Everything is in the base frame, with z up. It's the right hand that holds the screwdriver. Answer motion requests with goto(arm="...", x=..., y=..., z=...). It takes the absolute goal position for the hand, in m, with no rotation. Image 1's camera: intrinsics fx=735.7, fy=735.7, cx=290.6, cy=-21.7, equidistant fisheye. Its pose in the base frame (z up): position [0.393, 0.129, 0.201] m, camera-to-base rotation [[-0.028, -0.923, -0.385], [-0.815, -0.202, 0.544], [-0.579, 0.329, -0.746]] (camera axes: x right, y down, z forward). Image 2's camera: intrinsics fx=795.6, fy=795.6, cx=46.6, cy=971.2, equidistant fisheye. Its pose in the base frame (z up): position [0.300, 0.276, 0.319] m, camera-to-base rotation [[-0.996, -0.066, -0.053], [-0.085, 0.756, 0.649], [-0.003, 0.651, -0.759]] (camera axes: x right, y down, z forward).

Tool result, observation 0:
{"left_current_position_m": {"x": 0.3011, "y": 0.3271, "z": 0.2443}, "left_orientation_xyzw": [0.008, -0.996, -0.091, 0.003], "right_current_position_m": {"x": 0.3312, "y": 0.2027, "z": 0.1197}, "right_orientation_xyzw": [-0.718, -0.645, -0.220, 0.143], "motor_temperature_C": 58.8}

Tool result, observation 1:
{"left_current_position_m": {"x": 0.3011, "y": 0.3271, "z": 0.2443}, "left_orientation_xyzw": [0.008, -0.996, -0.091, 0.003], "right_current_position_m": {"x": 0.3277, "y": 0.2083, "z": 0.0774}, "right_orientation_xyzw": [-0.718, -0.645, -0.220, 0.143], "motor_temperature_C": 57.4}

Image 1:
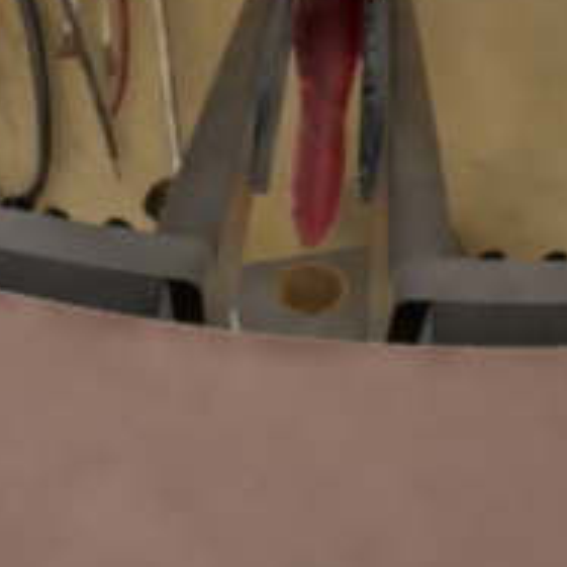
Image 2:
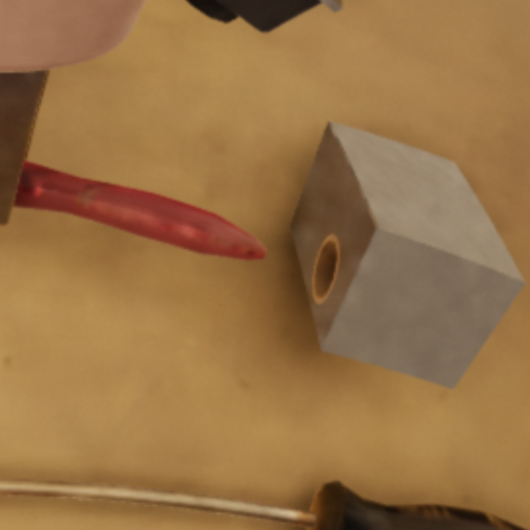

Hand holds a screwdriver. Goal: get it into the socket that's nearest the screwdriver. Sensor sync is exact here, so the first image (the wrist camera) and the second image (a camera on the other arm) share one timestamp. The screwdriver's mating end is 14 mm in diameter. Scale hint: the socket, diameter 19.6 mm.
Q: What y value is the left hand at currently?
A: 0.3271 m
